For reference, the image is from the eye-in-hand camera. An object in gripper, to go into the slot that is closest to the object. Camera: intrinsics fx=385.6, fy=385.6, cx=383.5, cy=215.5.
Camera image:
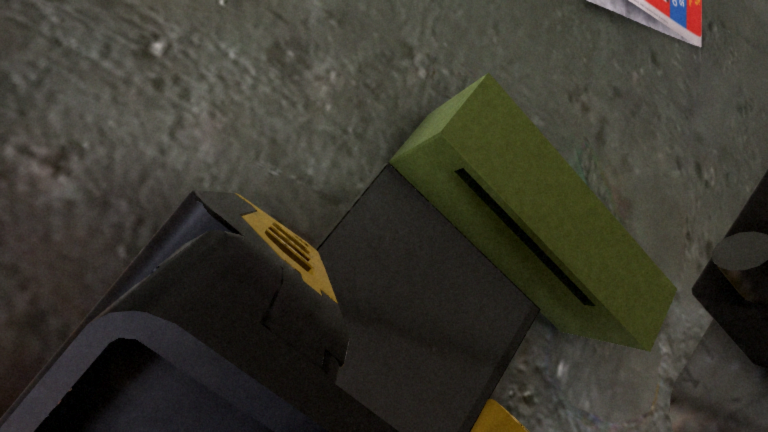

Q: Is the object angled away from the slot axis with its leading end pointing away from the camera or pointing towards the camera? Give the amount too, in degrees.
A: 1° towards

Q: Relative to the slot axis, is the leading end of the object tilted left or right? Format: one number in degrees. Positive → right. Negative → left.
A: 0

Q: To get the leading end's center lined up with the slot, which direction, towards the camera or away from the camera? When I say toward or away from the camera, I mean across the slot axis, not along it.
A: Away

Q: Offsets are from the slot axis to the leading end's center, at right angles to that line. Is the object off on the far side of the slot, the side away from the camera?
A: No

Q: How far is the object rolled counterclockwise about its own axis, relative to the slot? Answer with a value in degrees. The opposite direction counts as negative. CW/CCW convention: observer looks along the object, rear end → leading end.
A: -1

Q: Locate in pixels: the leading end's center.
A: [466, 240]

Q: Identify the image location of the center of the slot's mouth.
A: [528, 241]

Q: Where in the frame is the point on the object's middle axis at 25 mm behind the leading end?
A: [427, 296]

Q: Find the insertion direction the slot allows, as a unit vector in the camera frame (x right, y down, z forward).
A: [0.59, -0.74, 0.32]

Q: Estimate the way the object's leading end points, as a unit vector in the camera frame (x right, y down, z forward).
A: [0.59, -0.75, 0.30]

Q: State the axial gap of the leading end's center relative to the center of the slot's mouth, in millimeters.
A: 19.3

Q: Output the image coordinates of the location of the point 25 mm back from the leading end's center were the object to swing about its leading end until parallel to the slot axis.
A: [428, 296]

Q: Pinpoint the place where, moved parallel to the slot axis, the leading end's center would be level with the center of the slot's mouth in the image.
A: [492, 201]
